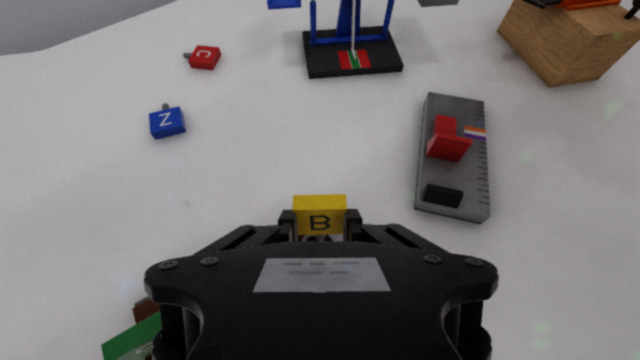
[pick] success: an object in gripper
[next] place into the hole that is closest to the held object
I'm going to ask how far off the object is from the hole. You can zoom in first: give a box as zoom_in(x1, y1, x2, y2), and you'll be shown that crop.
zoom_in(270, 180, 370, 280)
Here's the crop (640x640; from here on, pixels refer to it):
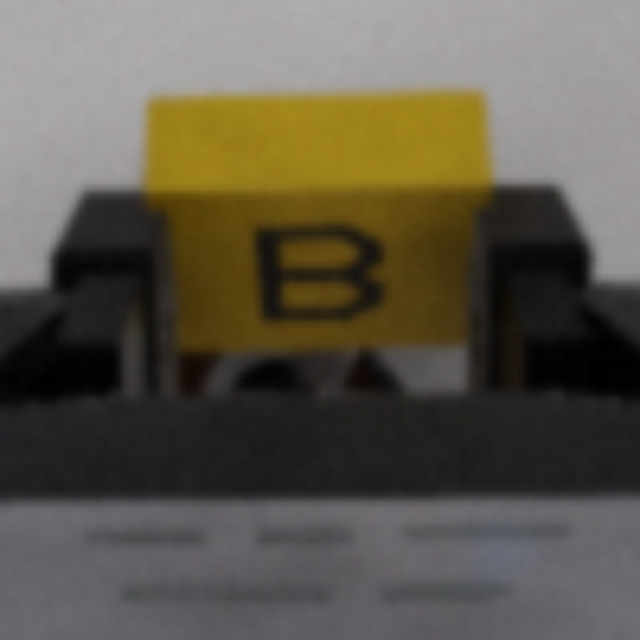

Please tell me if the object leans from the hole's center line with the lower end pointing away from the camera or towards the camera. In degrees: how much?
Towards, 10°

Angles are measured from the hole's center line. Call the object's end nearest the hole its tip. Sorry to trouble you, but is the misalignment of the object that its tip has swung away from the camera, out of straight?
No
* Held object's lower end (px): (322, 367)
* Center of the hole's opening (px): (275, 404)
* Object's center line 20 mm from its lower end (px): (319, 247)
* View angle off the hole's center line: 18°
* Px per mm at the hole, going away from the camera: 10.3
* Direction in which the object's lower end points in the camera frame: [0.01, 0.65, 0.76]
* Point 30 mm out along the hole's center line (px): (269, 284)
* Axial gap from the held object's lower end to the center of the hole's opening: 9 mm
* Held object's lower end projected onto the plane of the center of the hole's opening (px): (322, 401)
